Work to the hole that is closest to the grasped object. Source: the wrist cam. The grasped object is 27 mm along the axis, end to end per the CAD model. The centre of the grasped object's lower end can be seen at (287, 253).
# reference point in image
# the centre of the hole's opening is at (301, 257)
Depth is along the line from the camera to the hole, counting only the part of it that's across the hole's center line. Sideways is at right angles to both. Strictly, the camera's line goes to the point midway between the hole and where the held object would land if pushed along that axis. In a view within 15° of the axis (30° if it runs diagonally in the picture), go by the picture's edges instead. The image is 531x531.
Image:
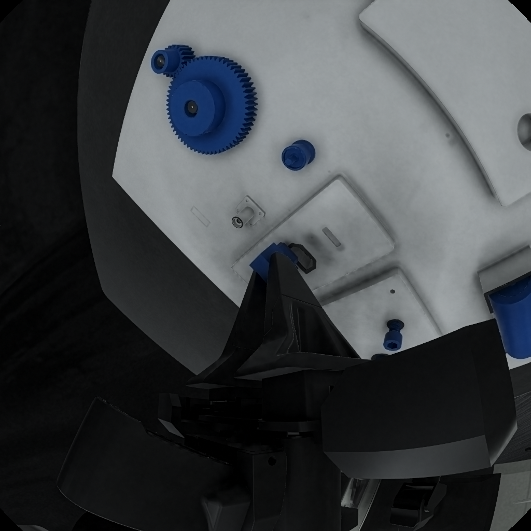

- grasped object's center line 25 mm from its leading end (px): (268, 272)
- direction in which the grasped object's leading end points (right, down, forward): [0.48, -0.45, 0.75]
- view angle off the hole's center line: 42°
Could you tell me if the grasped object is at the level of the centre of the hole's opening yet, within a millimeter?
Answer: no
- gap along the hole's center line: 4.6 mm
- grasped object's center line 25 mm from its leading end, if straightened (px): (270, 278)
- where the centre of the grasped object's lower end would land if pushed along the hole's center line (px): (290, 249)
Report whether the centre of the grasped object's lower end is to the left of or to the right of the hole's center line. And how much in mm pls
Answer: left, 9.1 mm
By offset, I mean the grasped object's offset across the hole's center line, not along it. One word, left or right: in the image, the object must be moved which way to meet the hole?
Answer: right
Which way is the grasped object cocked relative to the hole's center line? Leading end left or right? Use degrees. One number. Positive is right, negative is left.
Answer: 6
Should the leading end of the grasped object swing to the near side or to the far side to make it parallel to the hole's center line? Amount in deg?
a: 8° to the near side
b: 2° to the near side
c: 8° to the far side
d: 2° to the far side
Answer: a
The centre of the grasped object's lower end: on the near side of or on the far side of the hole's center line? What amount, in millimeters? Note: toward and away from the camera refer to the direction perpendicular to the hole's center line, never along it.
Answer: near side, 0.6 mm
